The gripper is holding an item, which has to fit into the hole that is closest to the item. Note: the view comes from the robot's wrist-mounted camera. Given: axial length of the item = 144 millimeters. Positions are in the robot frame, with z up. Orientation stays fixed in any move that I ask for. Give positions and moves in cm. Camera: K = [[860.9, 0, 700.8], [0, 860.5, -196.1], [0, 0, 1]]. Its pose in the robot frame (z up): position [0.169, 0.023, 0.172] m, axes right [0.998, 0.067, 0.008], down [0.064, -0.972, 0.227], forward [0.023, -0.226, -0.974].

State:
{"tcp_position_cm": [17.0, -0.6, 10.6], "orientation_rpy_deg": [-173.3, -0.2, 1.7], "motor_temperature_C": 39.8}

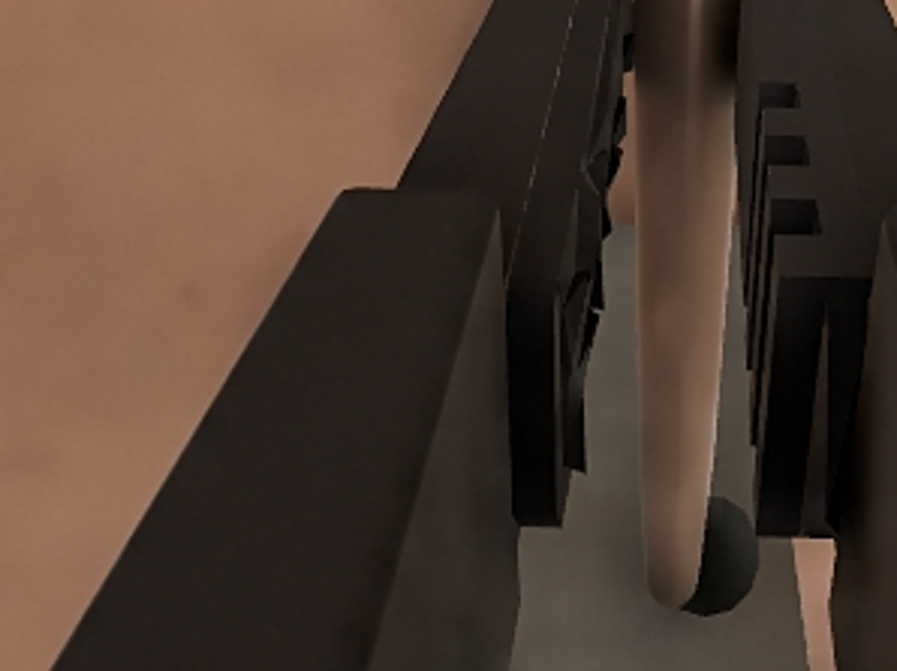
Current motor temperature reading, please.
39.8 C
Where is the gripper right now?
[17.0, -0.6, 10.6]
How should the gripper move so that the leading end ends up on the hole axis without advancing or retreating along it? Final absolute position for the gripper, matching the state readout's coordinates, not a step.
[17.3, -0.6, 10.1]
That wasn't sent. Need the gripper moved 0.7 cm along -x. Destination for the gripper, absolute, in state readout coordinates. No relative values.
[16.3, -0.6, 10.6]
